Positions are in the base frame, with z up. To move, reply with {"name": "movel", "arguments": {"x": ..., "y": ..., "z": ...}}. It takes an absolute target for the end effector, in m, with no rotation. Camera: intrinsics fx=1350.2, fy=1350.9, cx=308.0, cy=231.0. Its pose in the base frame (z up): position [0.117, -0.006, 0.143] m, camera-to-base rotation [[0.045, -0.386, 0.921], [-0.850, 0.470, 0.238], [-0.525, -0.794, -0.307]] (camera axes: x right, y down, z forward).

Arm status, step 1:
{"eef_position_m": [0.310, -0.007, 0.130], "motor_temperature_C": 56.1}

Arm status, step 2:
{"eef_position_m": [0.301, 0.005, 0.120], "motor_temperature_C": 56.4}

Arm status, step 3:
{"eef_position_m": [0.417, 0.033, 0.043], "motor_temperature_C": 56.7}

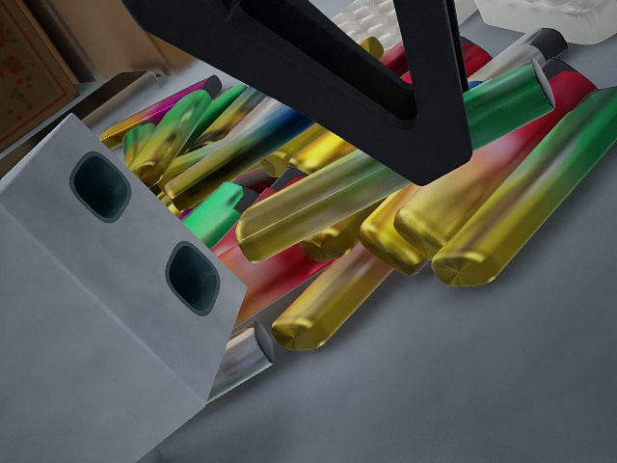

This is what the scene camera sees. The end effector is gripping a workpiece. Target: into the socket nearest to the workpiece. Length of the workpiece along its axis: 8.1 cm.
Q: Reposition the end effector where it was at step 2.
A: {"name": "movel", "arguments": {"x": 0.301, "y": 0.005, "z": 0.120}}
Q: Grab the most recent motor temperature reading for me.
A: 56.7 C
